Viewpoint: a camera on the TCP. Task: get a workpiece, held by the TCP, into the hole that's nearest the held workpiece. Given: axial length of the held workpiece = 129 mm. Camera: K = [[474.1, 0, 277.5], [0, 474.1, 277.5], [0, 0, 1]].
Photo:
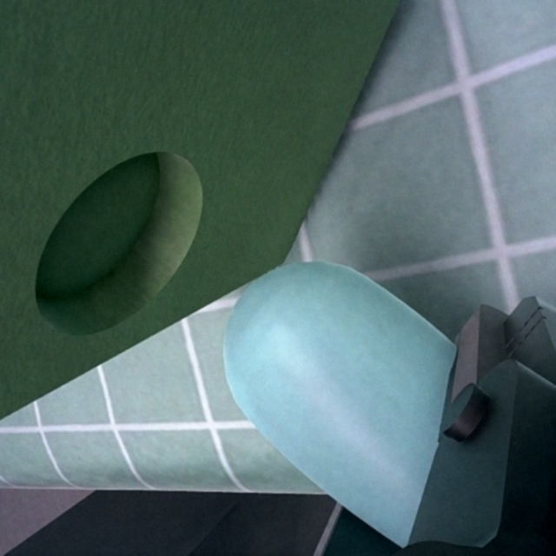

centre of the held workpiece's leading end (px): (247, 296)
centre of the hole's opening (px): (130, 249)
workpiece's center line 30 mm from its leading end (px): (377, 407)
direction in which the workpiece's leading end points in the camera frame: [-0.73, -0.59, 0.33]
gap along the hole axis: 13.0 mm
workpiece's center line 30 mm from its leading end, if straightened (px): (384, 398)
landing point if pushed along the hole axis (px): (196, 258)
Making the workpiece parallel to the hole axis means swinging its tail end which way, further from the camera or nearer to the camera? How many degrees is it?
further, 1°
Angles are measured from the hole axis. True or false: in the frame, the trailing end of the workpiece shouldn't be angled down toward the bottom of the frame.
True
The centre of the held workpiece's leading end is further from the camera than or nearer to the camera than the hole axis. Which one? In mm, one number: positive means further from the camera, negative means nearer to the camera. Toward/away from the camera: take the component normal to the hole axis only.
+19.0
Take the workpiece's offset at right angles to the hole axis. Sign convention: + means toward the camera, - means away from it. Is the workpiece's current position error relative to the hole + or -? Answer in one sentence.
The error is -.
